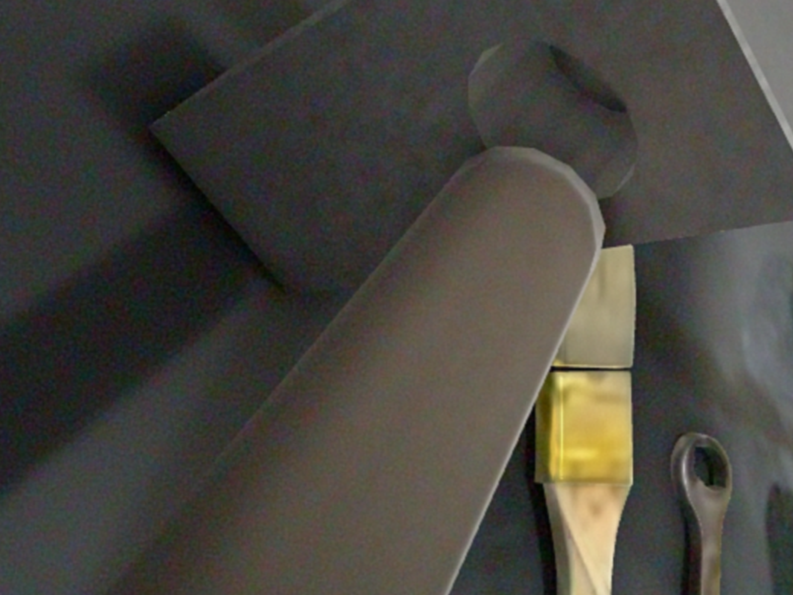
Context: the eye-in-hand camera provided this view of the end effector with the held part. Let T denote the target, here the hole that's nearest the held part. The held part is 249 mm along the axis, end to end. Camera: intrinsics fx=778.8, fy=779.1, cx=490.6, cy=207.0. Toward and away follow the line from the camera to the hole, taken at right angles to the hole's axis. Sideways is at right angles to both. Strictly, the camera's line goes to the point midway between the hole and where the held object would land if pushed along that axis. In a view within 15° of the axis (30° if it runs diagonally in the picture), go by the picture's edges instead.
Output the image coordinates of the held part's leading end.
[524, 218]
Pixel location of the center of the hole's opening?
[548, 125]
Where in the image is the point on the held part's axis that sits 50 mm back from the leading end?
[378, 474]
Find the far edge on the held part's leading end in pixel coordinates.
[486, 266]
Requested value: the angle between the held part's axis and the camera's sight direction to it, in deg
39°
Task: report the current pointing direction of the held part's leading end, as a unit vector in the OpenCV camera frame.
[0.34, -0.53, 0.78]
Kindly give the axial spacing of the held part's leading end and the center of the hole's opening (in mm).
3.2 mm
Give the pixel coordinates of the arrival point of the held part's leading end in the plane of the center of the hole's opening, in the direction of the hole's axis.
[534, 206]
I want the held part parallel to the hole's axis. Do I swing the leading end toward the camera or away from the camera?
Toward
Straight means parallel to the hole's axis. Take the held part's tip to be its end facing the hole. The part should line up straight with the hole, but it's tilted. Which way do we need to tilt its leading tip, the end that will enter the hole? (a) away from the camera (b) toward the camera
b
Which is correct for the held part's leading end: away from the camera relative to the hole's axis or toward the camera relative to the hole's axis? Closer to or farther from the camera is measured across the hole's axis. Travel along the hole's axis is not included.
Away
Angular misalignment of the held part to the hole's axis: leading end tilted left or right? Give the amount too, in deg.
Left, 5°
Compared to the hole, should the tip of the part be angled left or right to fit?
Right.
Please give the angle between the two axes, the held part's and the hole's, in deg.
14°
